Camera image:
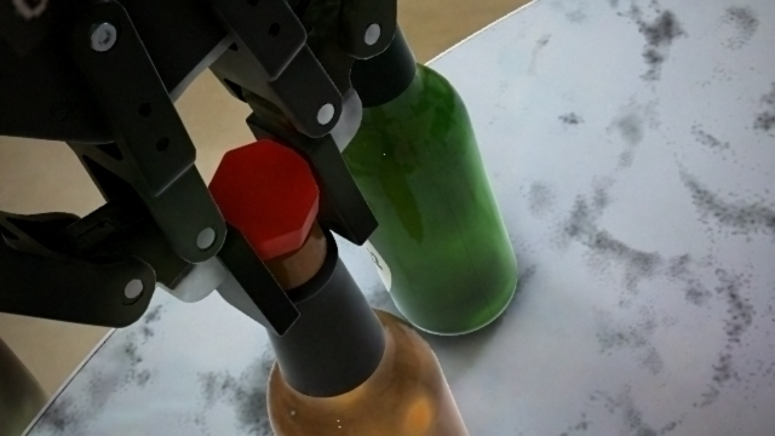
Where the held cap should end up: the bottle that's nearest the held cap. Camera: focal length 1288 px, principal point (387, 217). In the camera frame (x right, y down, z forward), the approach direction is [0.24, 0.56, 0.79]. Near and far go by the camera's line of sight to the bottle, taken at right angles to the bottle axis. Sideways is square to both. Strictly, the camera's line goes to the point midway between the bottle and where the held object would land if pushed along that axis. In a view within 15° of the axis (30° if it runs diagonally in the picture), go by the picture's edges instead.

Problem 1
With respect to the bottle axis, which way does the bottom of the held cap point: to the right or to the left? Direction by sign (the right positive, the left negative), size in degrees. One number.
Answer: -8
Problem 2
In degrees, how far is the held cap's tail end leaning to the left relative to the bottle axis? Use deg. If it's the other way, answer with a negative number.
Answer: -8
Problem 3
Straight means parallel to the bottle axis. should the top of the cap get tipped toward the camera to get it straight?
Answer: no
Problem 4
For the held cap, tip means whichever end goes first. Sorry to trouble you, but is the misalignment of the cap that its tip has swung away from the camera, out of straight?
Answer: Yes
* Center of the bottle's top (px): (272, 228)
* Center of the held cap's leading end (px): (262, 208)
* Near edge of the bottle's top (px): (289, 258)
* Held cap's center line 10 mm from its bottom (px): (261, 194)
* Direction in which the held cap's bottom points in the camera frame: [-0.09, 0.30, 0.95]
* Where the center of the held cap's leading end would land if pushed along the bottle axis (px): (273, 229)
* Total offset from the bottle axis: 0.5 mm
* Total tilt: 26°
